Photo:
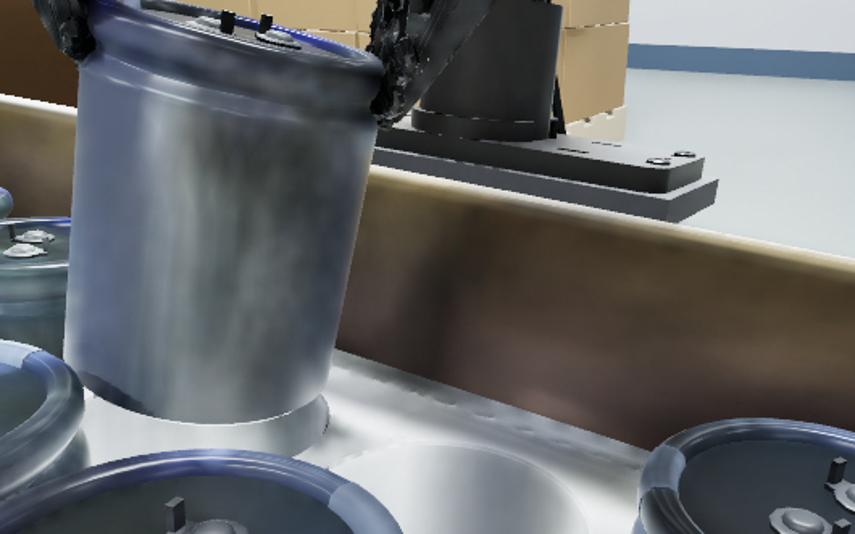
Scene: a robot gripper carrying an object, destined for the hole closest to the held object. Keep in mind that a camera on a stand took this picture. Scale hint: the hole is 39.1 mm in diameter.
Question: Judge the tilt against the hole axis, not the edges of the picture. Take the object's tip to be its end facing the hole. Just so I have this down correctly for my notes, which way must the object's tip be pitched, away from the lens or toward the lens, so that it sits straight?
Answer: Toward
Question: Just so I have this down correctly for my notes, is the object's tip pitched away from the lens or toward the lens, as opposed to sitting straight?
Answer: Away
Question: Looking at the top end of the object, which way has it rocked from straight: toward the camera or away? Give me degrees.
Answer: Toward the camera, 5°
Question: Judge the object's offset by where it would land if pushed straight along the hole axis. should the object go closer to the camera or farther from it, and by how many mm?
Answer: farther from the camera, 1.9 mm
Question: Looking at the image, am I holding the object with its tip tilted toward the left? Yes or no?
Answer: Yes
